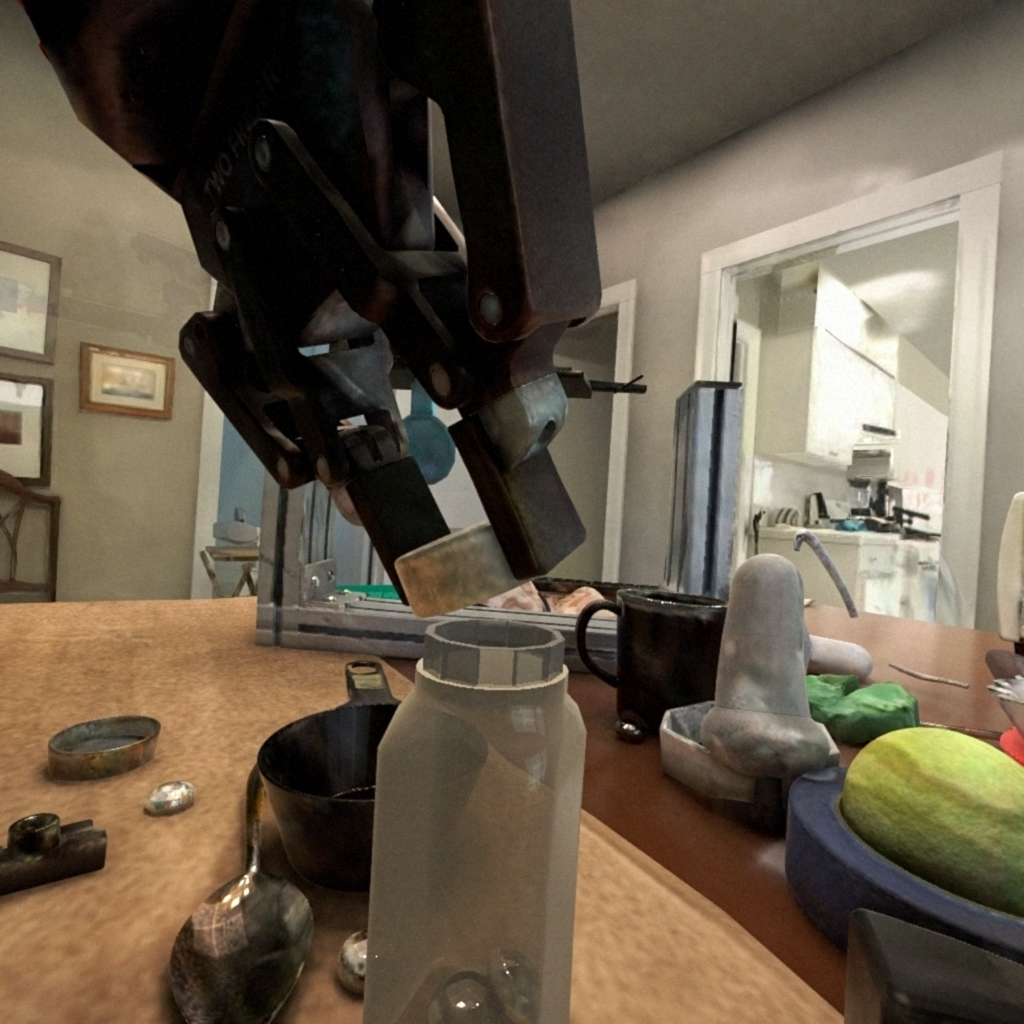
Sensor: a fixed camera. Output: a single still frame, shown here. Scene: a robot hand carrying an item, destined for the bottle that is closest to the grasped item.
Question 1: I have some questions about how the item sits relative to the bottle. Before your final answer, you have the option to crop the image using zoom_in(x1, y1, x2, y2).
zoom_in(310, 420, 630, 740)
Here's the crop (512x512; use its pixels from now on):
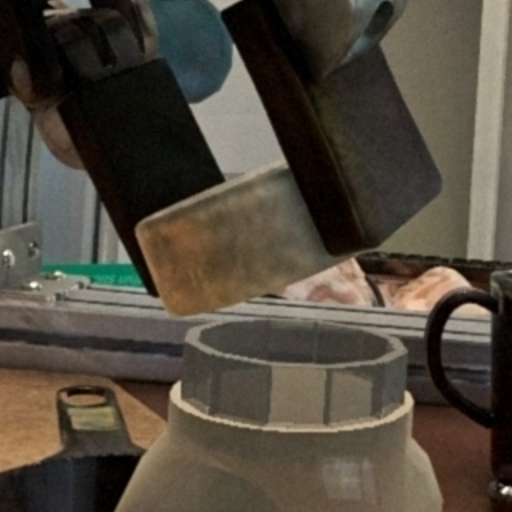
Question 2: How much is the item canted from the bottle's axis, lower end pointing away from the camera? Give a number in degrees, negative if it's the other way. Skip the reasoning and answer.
+1.2
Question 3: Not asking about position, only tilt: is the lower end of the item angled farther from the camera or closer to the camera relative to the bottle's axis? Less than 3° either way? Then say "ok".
ok
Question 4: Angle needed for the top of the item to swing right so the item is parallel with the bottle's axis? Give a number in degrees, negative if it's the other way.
+25.0
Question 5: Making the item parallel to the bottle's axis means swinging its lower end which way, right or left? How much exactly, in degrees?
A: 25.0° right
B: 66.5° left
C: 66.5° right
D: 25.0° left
D
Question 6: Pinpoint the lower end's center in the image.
[290, 265]
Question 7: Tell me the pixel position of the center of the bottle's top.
[295, 339]
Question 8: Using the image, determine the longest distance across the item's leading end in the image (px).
261 px
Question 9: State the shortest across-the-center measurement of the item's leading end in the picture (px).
35 px
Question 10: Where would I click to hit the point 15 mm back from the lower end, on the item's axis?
[255, 177]
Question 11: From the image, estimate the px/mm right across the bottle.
6.3
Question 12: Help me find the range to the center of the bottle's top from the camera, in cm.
14.1 cm
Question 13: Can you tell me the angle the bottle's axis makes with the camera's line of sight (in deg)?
77.9°
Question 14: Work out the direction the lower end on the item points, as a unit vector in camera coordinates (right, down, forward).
[0.36, 0.93, 0.02]
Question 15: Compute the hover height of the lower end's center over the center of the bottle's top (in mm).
11.5 mm
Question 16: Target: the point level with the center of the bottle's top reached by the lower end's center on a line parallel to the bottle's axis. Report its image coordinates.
[285, 338]
